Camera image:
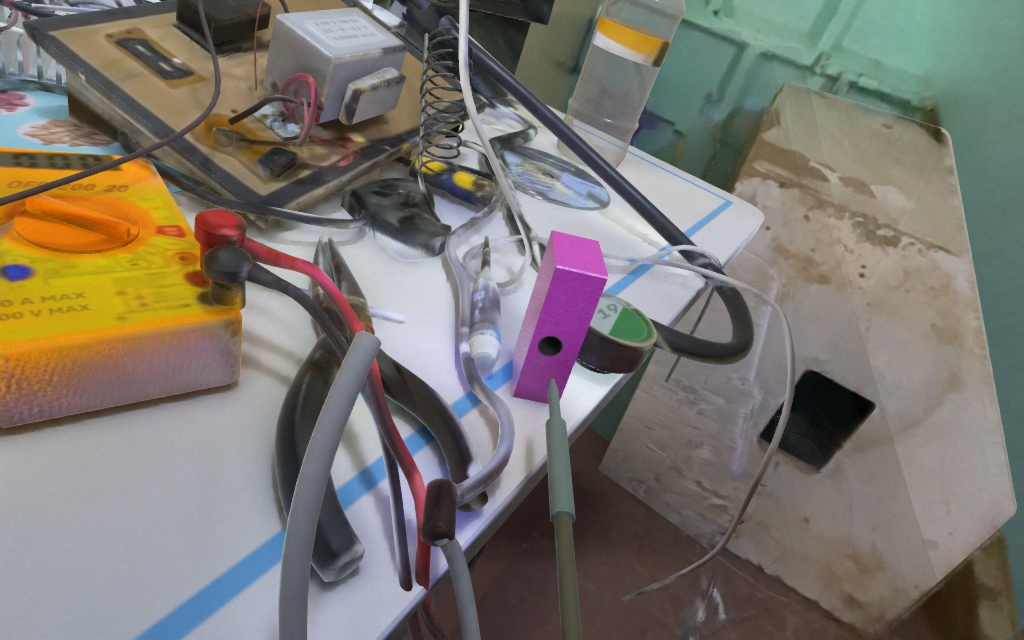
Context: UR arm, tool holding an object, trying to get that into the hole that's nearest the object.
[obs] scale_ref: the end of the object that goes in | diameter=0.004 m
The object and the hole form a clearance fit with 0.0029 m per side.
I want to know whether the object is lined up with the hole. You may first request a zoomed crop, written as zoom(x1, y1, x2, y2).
zoom(480, 320, 610, 450)
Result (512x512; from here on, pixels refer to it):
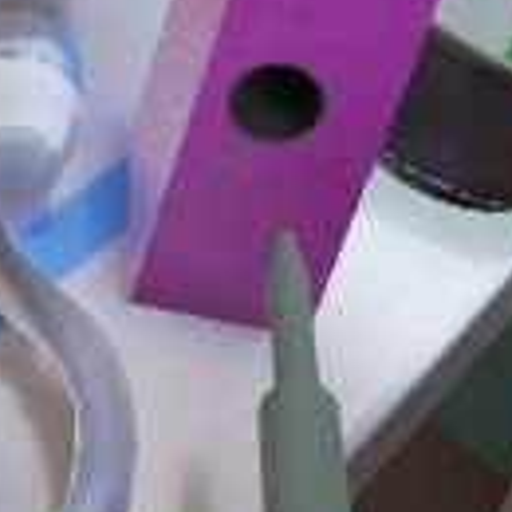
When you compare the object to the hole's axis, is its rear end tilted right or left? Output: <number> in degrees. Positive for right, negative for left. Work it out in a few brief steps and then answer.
Leading end at [285, 234]
30 mm back along its center line: [300, 433]
If it were straight, that would be at [303, 448]
The difference has a component of 2.2 px left
At about 11.28 px/mm, that's 2.2 / 11.28 = 0.2 mm
Its rear end leans asin(0.2 / 30) = 0° that way
Answer: 0
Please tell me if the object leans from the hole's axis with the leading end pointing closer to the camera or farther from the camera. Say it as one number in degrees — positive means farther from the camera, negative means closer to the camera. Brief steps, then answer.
If it were straight, the object would be seen about 39° from end-on
It's seen about 36° from end-on
Its rear end leans 39 - 36 = 3° closer to the camera, so its leading end points farther from the camera
Answer: 3
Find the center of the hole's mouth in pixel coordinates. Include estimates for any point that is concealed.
[276, 103]
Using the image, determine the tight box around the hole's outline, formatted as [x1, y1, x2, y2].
[231, 66, 321, 139]
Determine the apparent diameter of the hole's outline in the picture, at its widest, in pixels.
90
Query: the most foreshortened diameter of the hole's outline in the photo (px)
73
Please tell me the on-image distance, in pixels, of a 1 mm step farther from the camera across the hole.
7.5
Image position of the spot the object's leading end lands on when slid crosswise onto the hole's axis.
[287, 233]
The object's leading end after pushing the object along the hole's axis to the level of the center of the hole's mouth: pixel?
[274, 103]
